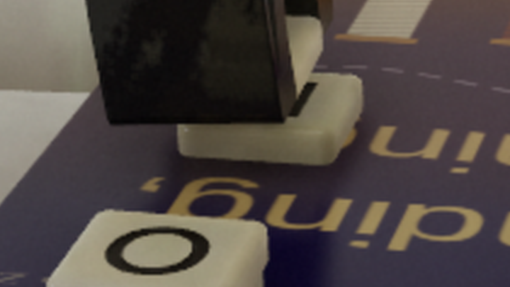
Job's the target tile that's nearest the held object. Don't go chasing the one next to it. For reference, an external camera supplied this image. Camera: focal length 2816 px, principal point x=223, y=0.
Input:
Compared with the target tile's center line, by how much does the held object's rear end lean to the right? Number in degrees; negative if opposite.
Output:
0
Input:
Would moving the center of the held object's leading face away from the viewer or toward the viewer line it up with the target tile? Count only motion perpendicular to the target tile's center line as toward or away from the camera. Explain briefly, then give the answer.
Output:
Leading end at x=232, y=73, target tile at x=271, y=97
Gap along the axis ≈ 2.7 mm
Pushed straight on, it lands at x=233, y=94
Its miss has a component of 4.6 px away from the viewer
Scale that way ≈ 3.09 px/mm
Offset = 4.6 / 3.09 = 1.5 mm
Answer: toward
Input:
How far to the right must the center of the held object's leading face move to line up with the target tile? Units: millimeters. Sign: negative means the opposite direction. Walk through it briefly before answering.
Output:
Leading end at x=232, y=73, target tile at x=271, y=97
Gap along the axis ≈ 2.7 mm
Pushed straight on, it lands at x=233, y=94
Its miss has a component of 37.3 px to the left
Scale that way ≈ 8.23 px/mm
Offset = 37.3 / 8.23 = 4.5 mm
Answer: 4.5
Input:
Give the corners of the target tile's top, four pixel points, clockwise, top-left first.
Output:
x=214, y=64, x=365, y=72, x=331, y=133, x=172, y=123
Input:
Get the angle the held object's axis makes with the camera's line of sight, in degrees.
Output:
69
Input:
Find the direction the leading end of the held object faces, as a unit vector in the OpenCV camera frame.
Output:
[0.05, 0.94, 0.34]
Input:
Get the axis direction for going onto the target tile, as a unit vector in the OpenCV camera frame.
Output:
[0.04, 0.94, 0.34]
